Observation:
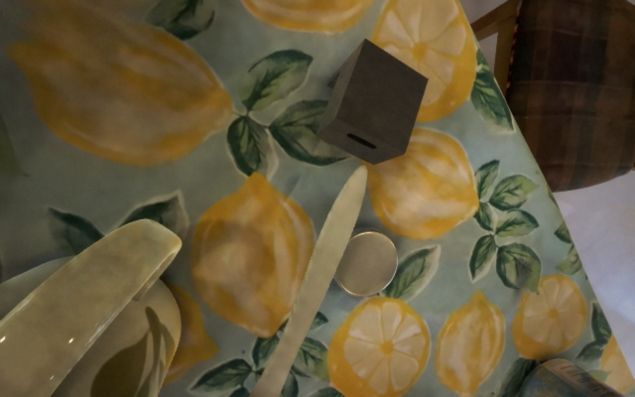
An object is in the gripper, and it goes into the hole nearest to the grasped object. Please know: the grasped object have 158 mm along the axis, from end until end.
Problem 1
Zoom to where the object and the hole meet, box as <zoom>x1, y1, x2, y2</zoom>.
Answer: <zoom>270, 60, 470, 260</zoom>
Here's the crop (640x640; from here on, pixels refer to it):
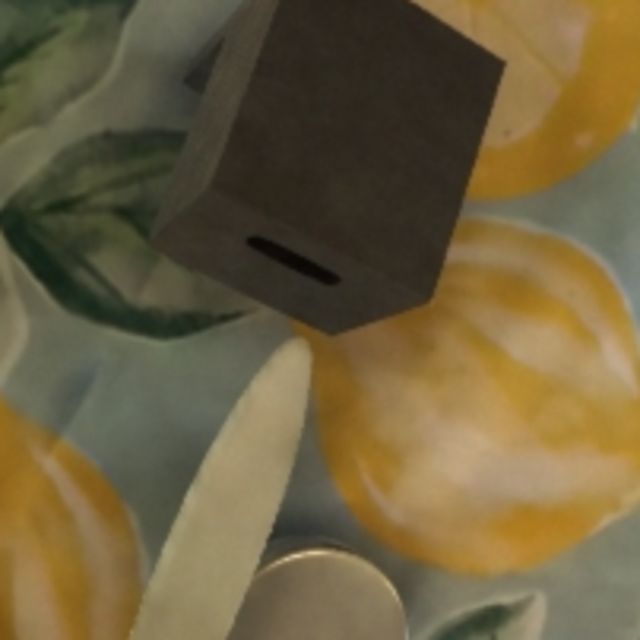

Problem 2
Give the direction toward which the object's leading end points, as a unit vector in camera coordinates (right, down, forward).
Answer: [0.38, -0.92, -0.02]

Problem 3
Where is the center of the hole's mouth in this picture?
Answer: (293, 261)

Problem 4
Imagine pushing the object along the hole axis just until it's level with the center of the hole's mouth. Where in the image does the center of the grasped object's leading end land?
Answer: (320, 283)

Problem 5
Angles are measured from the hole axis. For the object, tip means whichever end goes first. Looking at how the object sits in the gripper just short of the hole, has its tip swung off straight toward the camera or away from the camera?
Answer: Its tip has swung 10° toward the camera.

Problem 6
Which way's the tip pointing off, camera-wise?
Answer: Toward the camera.

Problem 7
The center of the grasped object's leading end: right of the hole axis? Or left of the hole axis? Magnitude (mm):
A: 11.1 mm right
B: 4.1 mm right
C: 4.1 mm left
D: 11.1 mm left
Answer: B

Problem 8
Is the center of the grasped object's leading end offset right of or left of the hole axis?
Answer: right

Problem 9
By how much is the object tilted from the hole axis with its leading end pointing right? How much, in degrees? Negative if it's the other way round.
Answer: 4

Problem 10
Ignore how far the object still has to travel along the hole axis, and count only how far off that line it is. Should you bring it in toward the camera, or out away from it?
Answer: In toward the camera

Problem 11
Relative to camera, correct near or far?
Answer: Near

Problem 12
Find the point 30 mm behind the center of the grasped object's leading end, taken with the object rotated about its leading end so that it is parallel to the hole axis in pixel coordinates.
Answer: (225, 562)

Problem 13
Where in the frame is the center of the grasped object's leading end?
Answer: (302, 337)
